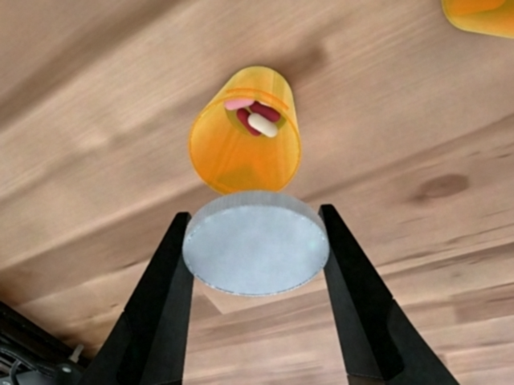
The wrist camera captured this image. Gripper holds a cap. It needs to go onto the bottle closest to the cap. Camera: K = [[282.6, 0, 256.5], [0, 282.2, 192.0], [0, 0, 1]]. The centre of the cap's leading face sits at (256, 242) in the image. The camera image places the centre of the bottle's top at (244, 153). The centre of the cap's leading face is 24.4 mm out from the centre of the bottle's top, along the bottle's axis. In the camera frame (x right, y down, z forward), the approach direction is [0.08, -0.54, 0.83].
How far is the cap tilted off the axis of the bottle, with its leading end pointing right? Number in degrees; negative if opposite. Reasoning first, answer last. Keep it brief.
Leading end at (256, 242)
10 mm back along its center line: (256, 268)
If it were straight, that would be at (253, 265)
The difference has a component of 3.8 px right
At about 3.3 px/mm, that's 3.8 / 3.3 = 1.2 mm
Its back end leans asin(1.2 / 10) = 7° that way, so its leading end points left
Final answer: -7

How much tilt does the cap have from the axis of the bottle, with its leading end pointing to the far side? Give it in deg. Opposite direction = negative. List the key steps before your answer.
Leading end at (256, 242)
10 mm back along its center line: (256, 268)
If it were straight, that would be at (253, 265)
The difference has a component of 2.4 px to the far side
At about 2.28 px/mm, that's 2.4 / 2.28 = 1.1 mm
Its back end leans asin(1.1 / 10) = 6° that way, so its leading end points to the near side
Final answer: -6

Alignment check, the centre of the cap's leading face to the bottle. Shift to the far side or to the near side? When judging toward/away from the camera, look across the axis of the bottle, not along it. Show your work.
Leading end at (256, 242), bottle at (244, 153)
Gap along the axis ≈ 24.4 mm
Pushed straight on, it lands at (261, 200)
Its miss has a component of 43.2 px to the far side
Scale that way ≈ 2.24 px/mm
Offset = 43.2 / 2.24 = 19.3 mm
Final answer: Near side
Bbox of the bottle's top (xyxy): [188, 95, 301, 200]
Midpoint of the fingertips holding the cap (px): (255, 214)
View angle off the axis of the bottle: 26°
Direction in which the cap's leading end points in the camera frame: [-0.02, -0.65, 0.76]
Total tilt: 9°
